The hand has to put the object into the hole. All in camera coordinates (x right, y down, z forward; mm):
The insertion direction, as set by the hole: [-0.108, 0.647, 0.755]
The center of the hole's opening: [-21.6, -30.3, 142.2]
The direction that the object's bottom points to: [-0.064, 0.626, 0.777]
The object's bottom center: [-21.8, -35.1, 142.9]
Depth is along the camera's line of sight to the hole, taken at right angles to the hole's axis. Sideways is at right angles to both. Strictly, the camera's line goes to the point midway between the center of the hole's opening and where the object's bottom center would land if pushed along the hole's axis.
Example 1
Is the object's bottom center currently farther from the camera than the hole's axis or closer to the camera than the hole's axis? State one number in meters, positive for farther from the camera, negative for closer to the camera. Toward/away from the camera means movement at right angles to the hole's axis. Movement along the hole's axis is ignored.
0.0041

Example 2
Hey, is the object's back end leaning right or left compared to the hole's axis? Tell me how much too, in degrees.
left, 2.7 degrees

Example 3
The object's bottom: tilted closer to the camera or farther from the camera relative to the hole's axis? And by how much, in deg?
farther, 1.5 degrees
